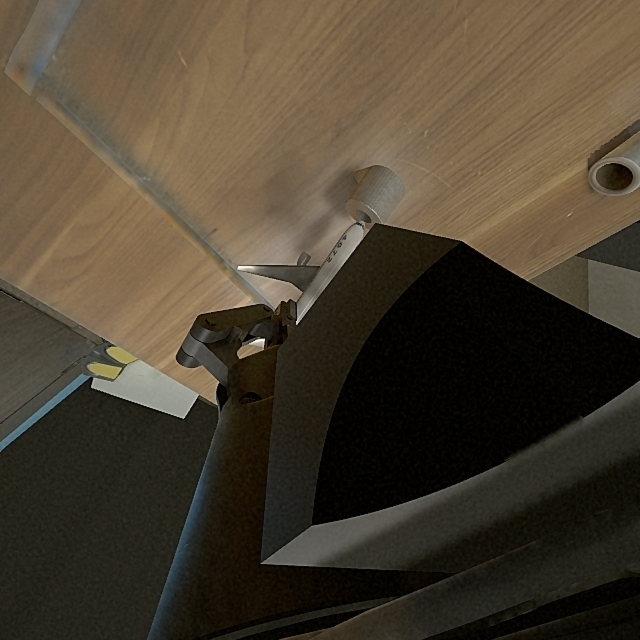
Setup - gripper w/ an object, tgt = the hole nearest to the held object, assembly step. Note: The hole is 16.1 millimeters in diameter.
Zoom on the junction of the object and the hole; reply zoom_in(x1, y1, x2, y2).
zoom_in(300, 190, 400, 290)
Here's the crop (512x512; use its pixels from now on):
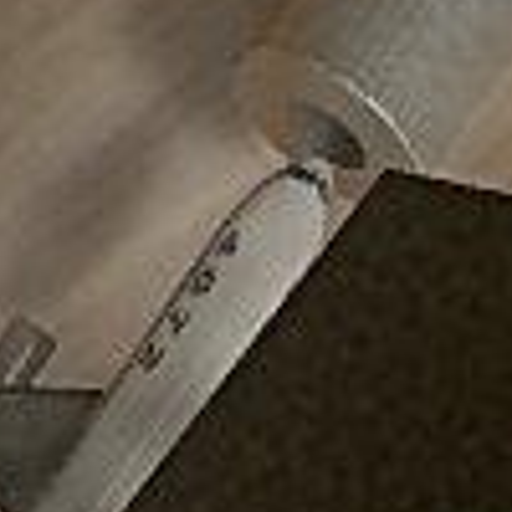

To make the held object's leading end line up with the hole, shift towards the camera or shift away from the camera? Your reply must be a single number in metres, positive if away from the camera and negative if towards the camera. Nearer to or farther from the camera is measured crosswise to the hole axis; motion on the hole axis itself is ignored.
0.000

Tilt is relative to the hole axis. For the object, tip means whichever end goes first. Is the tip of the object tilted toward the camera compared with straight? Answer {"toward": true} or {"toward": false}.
{"toward": true}

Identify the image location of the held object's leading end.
[324, 157]

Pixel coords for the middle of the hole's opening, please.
[325, 136]

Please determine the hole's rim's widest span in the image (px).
98

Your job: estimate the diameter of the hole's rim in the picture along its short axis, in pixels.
41

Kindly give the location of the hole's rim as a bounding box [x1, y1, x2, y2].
[285, 100, 366, 169]

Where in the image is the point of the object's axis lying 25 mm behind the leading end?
[235, 287]

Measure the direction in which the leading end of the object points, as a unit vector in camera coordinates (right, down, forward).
[0.57, -0.80, -0.16]

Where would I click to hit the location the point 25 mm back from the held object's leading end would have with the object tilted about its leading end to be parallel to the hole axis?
[236, 286]

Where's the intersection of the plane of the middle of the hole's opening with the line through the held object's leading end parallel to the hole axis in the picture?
[334, 143]

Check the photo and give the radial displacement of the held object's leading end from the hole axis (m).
0.002
